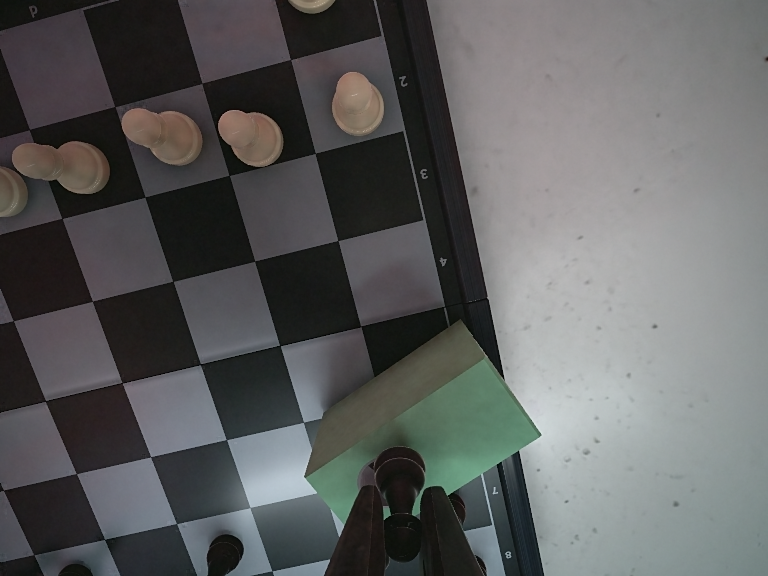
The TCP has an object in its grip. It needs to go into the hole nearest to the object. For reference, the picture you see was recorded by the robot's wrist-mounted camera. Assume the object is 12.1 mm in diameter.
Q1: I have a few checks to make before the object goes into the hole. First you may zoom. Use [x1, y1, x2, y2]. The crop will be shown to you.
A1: [270, 306, 540, 576]
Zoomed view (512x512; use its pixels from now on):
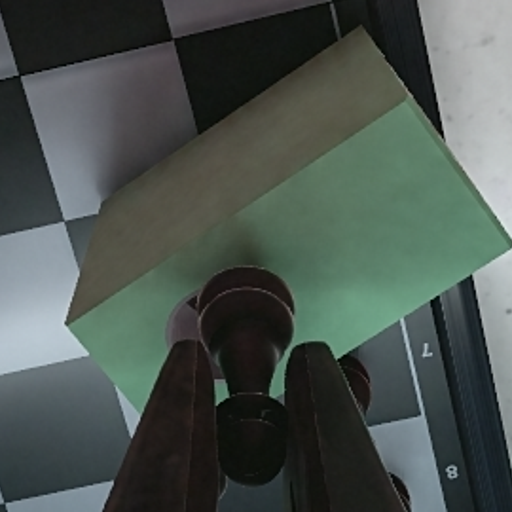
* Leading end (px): [245, 301]
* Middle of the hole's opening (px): [219, 335]
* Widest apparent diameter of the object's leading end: 97 px
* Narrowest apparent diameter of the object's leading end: 73 px
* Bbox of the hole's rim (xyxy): [170, 290, 269, 379]
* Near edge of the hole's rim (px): [218, 290]
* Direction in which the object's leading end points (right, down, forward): [0.00, -0.39, 0.92]
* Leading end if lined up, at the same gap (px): [219, 362]
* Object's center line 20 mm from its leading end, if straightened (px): [251, 417]
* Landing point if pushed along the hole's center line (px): [244, 276]
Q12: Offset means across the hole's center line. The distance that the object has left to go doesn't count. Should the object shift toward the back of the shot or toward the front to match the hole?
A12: Toward the back
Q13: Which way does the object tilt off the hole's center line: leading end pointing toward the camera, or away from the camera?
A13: Toward
